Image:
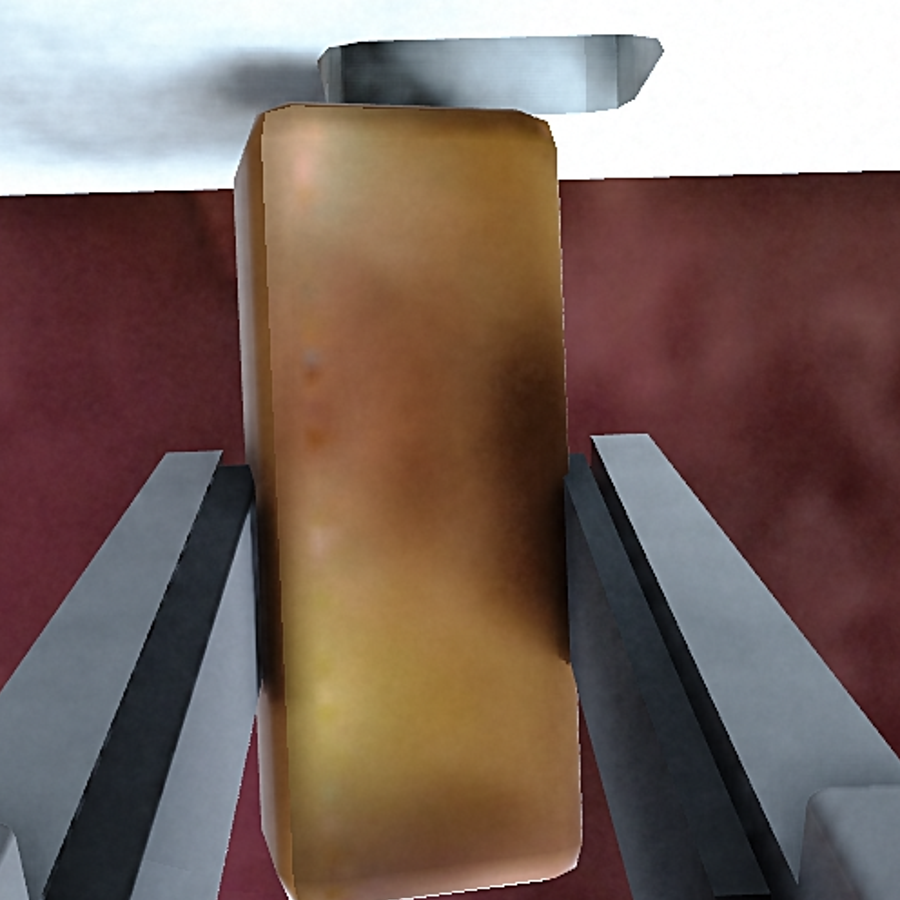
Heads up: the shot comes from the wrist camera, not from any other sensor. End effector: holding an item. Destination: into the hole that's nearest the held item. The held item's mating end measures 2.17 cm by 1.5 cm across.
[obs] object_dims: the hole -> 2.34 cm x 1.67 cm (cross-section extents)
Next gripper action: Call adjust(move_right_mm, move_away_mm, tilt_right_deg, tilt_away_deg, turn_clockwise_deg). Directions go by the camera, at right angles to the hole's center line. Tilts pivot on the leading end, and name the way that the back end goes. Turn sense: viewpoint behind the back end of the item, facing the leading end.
adjust(7.0, 0.6, -1, -1, -14)
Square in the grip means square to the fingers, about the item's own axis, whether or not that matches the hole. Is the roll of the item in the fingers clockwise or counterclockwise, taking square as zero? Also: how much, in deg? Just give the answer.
clockwise, 13.8°
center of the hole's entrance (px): (486, 80)
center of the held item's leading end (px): (390, 124)
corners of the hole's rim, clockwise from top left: (312, 42), (676, 32), (627, 112), (331, 120)
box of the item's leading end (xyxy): [237, 88, 559, 153]
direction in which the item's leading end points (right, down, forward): [-0.04, -1.00, -0.03]
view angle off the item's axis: 74.1°
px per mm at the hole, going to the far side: 4.7
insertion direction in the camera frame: [-0.03, -1.00, -0.02]
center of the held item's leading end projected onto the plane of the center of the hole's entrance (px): (388, 81)
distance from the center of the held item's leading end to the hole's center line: 7.0 mm
